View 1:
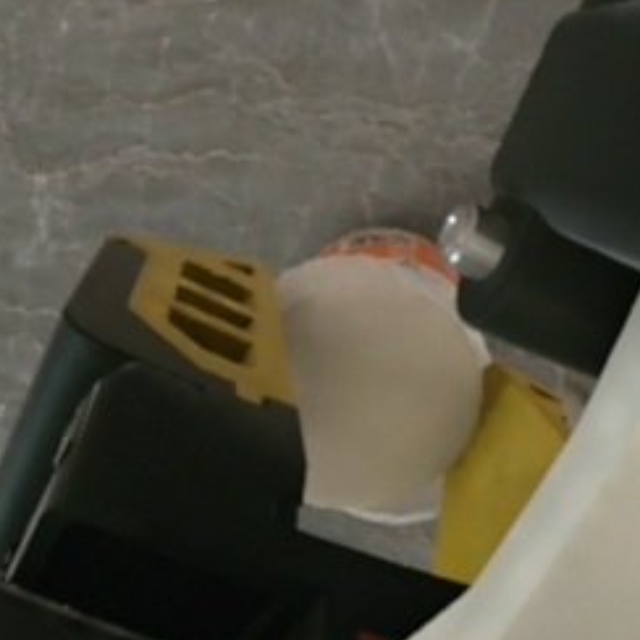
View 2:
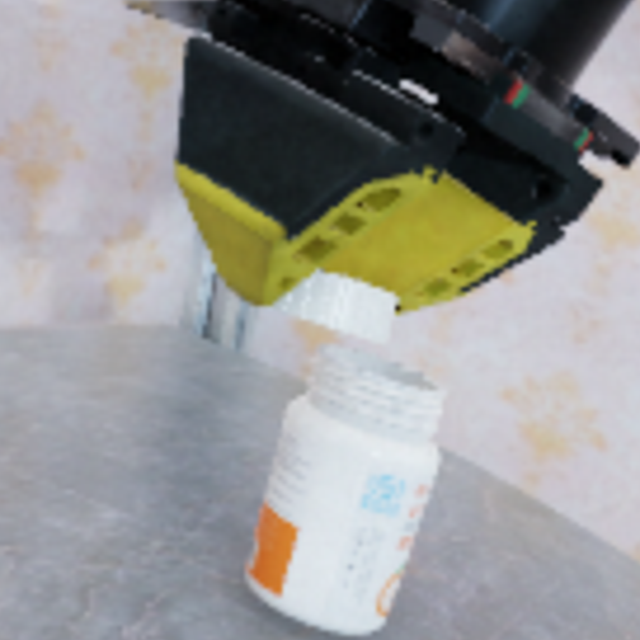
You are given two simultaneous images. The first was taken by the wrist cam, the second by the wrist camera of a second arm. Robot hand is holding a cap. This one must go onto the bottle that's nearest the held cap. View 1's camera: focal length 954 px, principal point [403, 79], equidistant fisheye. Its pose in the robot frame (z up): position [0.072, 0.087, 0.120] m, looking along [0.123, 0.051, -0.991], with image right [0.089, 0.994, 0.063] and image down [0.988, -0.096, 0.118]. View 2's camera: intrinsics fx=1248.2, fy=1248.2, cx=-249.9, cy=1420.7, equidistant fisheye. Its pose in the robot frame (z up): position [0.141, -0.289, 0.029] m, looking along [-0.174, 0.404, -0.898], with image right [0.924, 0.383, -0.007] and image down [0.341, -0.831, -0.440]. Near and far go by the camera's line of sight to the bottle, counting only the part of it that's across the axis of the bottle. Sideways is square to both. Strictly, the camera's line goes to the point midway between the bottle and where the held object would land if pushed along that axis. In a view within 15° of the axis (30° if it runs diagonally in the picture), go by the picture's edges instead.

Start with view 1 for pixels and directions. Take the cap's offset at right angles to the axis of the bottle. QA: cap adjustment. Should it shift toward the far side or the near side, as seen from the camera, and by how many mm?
Far side, 22 mm

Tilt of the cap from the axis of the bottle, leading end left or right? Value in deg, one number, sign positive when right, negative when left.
-8

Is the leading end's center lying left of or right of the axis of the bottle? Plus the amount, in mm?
9 mm left

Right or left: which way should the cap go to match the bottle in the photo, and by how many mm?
Right, 9 mm
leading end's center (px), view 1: [345, 367]
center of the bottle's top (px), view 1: [401, 448]
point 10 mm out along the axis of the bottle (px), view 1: [404, 474]
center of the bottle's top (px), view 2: [382, 366]
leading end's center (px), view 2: [308, 318]
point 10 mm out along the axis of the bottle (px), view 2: [391, 335]
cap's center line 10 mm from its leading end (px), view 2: [316, 285]
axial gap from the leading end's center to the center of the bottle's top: 9 mm
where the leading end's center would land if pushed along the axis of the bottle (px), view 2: [302, 346]
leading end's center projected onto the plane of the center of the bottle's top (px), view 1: [345, 348]
